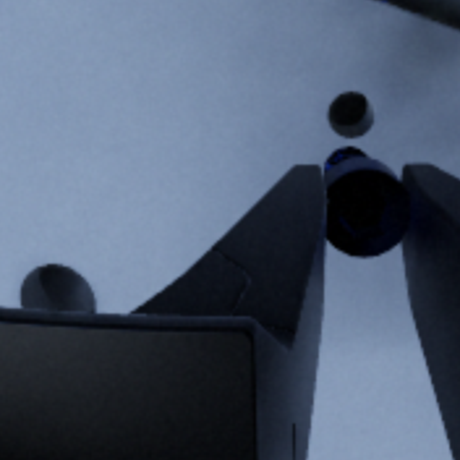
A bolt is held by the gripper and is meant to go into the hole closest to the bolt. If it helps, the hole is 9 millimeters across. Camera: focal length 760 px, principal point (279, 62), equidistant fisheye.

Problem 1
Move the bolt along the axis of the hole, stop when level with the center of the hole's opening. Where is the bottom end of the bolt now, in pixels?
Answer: (340, 149)

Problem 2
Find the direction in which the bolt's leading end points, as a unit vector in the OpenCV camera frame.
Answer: [0.00, -0.08, 1.00]

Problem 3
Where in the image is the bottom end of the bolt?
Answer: (347, 169)

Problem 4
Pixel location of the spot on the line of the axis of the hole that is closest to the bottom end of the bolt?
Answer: (360, 129)

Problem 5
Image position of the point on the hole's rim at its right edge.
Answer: (375, 114)

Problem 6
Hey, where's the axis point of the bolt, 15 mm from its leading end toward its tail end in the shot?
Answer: (356, 190)

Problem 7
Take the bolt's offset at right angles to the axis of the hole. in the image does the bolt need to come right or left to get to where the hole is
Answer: right

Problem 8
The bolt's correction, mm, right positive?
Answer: 2.1 mm

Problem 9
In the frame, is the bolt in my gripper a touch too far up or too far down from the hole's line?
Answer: down

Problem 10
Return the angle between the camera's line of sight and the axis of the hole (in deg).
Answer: 10

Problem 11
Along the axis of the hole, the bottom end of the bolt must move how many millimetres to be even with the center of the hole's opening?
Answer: Unclear from nearly end-on: roughly 12 to 27 mm. A side view would settle it.

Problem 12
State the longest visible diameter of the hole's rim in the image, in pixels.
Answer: 46

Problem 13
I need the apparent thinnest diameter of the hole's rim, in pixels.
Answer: 45

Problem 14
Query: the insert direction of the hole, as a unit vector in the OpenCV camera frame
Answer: [0.01, -0.08, 1.00]

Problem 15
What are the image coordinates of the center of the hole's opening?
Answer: (351, 114)
